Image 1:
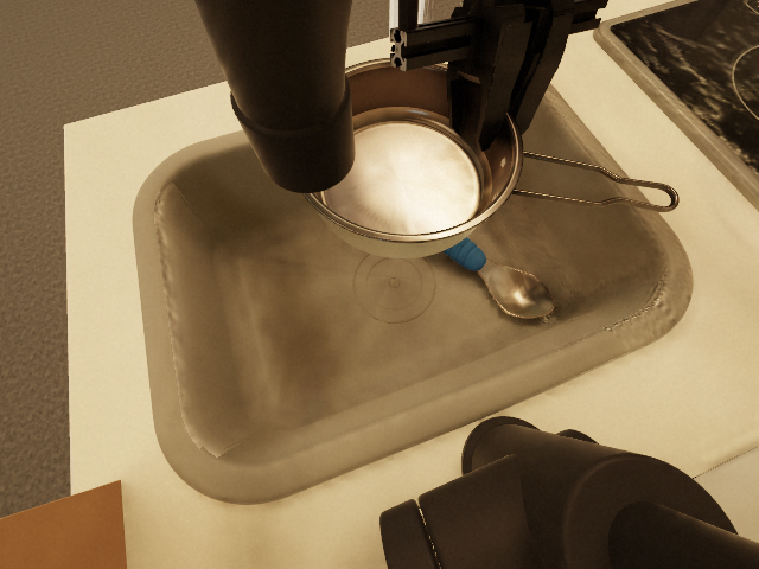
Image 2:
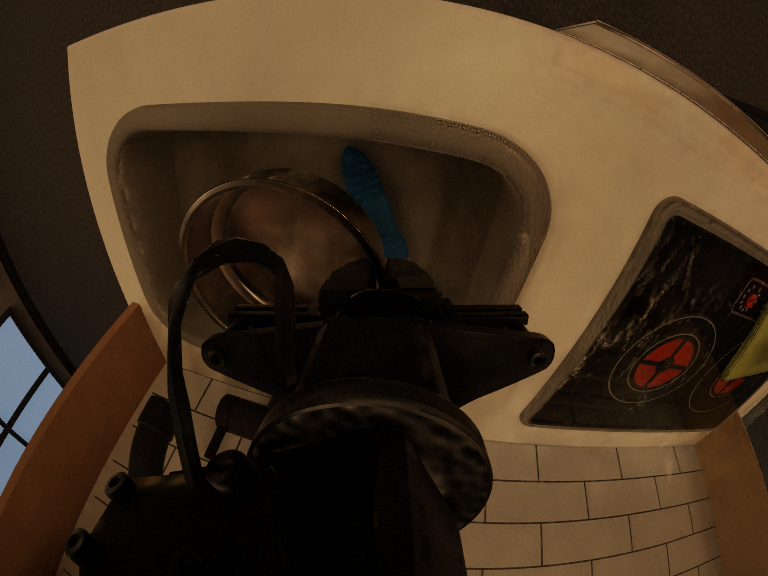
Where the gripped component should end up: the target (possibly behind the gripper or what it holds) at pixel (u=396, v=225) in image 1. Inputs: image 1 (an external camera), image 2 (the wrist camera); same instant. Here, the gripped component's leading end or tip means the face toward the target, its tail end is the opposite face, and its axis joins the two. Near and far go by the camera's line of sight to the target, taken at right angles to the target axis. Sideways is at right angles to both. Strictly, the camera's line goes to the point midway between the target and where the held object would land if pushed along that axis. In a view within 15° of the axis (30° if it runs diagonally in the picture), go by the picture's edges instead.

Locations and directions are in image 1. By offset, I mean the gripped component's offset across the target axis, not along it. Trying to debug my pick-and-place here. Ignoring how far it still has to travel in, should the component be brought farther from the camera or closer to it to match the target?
Closer

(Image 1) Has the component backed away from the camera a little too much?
Yes

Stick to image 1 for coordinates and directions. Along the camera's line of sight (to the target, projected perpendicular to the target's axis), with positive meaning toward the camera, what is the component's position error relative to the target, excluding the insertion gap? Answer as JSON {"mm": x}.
{"mm": -24}
